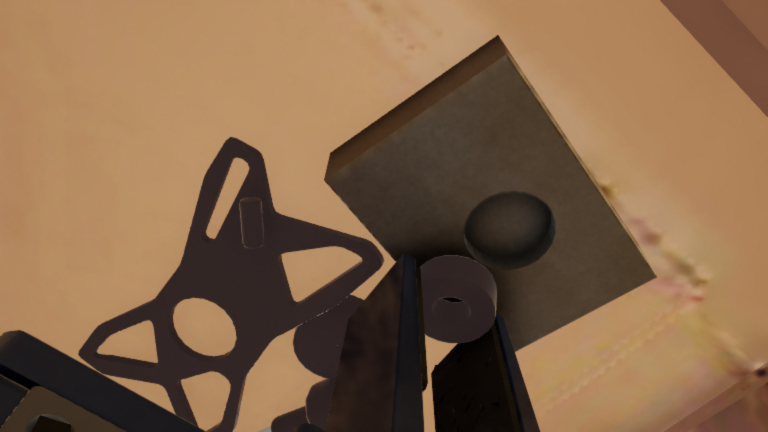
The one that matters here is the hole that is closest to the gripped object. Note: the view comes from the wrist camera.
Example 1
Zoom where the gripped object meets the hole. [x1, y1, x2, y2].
[310, 70, 670, 430]
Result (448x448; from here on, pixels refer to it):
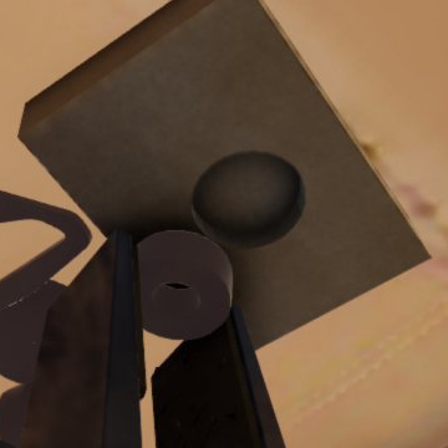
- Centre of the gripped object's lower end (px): (179, 270)
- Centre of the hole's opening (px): (248, 201)
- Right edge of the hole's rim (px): (305, 191)
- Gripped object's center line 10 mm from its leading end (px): (175, 301)
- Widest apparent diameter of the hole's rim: 116 px
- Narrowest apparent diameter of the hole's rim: 97 px
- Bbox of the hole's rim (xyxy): [190, 150, 305, 249]
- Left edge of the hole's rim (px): (191, 211)
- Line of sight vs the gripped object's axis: 41°
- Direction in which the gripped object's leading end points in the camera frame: [0.16, -0.57, 0.81]
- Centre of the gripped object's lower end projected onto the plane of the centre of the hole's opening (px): (178, 261)
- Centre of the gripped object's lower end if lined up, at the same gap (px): (250, 209)
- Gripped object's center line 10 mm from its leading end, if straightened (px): (182, 298)
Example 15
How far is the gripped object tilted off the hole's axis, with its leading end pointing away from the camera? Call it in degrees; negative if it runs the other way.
-4
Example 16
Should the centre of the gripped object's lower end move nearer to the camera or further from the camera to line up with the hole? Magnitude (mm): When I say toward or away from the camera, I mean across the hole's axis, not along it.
12 mm nearer
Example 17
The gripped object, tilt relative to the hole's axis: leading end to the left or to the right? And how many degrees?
9° right
